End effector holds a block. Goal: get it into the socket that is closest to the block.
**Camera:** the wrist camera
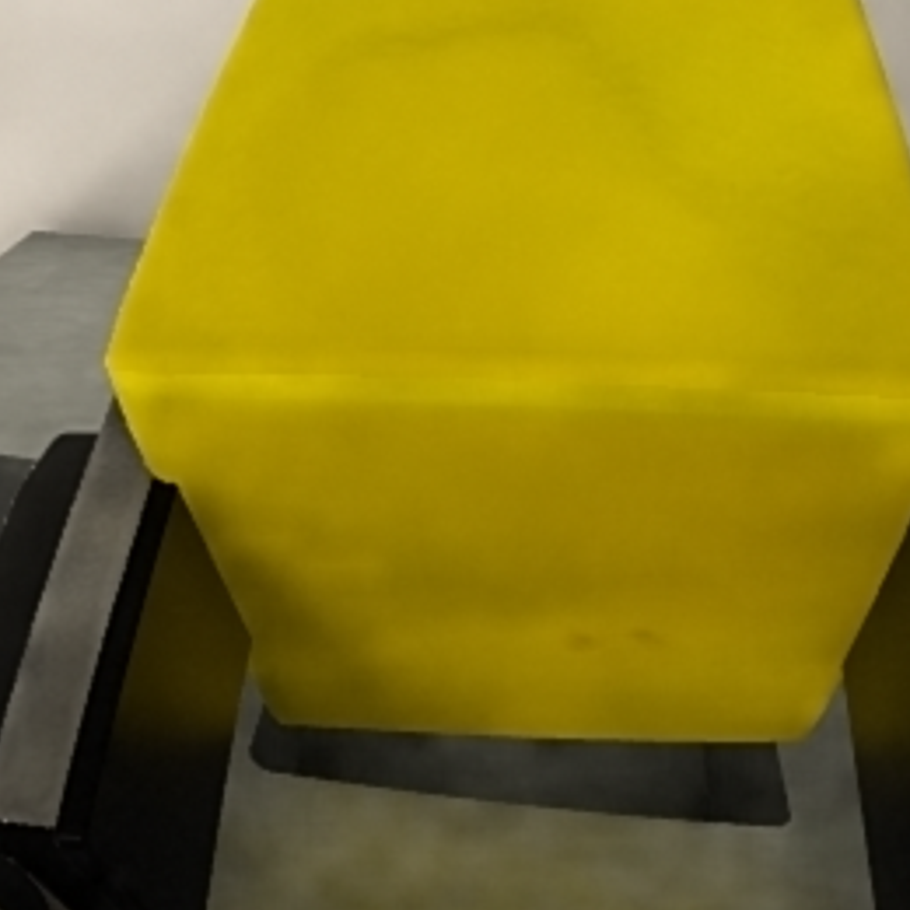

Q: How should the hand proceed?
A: Tilt the block's tail end 5 deg right and 25 deg to the far side, pivoting on its leading end. Then guide it straight in.

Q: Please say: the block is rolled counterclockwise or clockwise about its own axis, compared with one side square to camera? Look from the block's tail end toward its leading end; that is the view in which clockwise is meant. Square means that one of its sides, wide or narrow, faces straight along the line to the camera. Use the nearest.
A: clockwise
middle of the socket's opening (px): (529, 633)
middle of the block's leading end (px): (545, 514)
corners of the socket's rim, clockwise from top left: (338, 484), (730, 533), (793, 828), (242, 769)
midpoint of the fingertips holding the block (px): (545, 433)
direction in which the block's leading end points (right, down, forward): [-0.04, 0.57, 0.82]
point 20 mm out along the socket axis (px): (554, 473)
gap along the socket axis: 15.1 mm
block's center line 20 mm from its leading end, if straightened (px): (574, 331)
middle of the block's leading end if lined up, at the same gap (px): (547, 515)
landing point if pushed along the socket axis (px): (527, 631)
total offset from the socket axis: 0.3 mm
